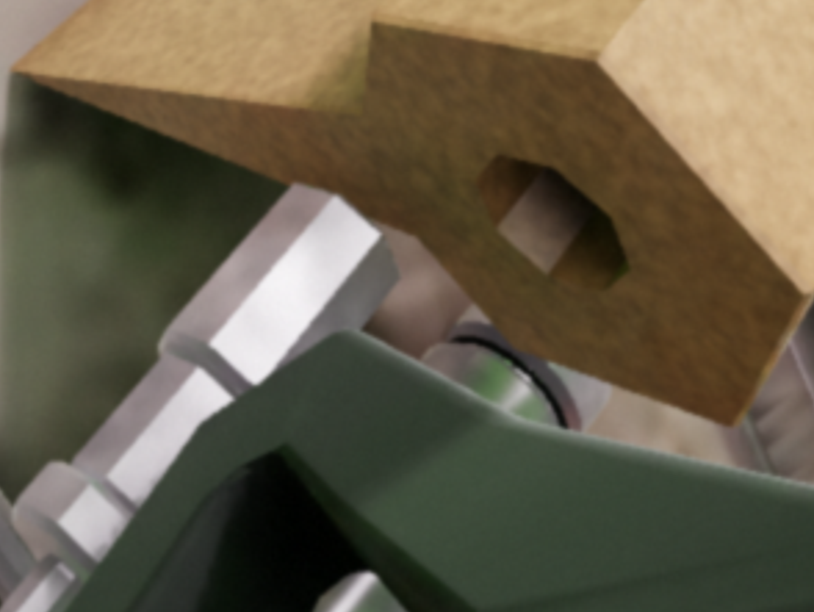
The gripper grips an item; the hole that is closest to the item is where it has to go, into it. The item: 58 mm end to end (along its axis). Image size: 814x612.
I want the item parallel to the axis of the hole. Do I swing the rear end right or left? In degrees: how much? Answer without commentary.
1° left
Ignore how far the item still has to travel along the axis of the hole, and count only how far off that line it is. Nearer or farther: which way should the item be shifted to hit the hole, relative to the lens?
Nearer
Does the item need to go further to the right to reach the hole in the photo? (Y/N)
Y
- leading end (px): (344, 233)
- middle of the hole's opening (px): (550, 223)
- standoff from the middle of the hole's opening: 0.0054 m
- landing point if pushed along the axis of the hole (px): (382, 190)
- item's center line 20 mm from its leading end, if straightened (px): (185, 415)
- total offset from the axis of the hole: 0.0183 m
